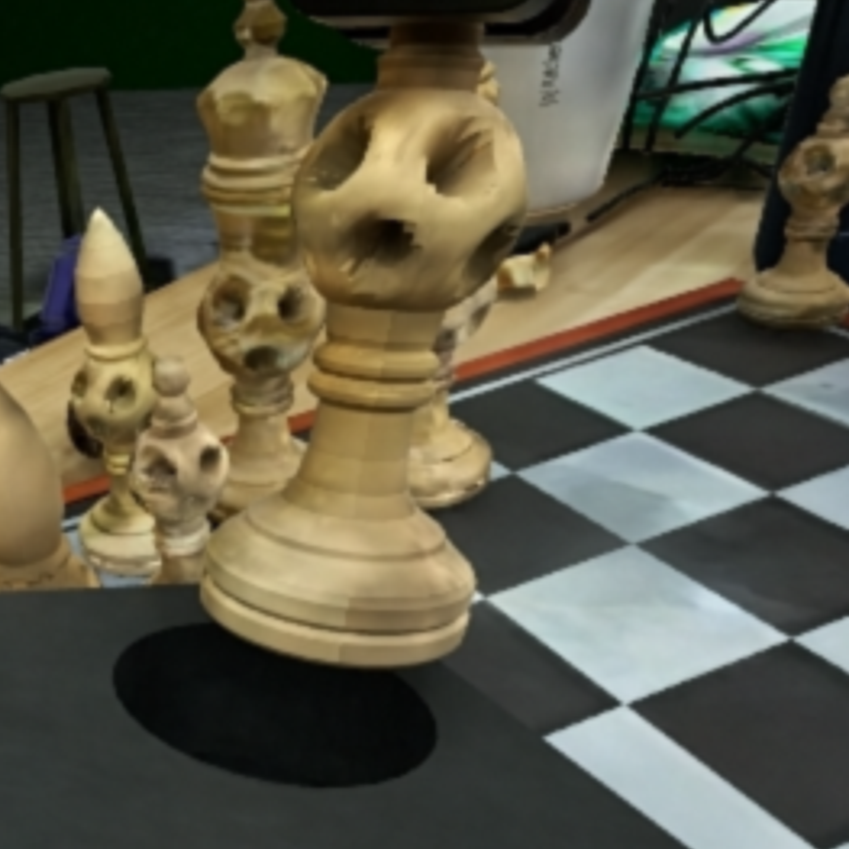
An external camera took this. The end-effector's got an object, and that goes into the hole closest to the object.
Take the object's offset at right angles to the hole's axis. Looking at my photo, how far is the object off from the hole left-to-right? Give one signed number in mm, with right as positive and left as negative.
+4 mm
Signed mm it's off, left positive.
-4 mm
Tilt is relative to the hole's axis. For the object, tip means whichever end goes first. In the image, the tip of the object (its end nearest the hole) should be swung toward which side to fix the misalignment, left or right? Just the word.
left
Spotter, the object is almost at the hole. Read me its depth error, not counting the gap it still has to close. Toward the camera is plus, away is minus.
-9 mm
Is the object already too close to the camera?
No
